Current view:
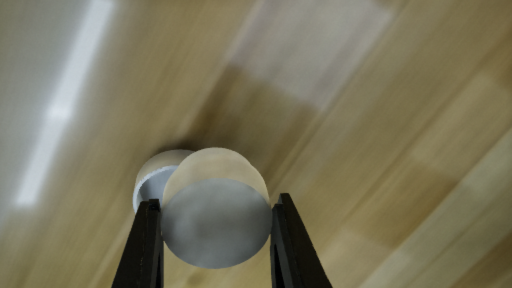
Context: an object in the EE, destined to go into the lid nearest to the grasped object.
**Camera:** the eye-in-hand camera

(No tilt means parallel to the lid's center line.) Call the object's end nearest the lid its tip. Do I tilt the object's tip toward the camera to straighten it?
Yes.
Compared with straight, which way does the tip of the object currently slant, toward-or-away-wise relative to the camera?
Away from the camera
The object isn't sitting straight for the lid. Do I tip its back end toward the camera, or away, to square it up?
Away
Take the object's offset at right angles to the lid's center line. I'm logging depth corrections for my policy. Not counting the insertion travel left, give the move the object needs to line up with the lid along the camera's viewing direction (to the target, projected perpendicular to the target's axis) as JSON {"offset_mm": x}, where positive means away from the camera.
{"offset_mm": 12.0}
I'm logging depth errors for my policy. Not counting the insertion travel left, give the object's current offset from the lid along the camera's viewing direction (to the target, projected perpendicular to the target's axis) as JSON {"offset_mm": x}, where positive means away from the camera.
{"offset_mm": -12.0}
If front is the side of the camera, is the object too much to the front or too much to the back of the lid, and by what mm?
Too much to the front, 12.0 mm.
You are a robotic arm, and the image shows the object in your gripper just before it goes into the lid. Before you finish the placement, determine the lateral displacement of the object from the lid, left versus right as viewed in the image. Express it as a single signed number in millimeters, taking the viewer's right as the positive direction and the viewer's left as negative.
+12.5 mm
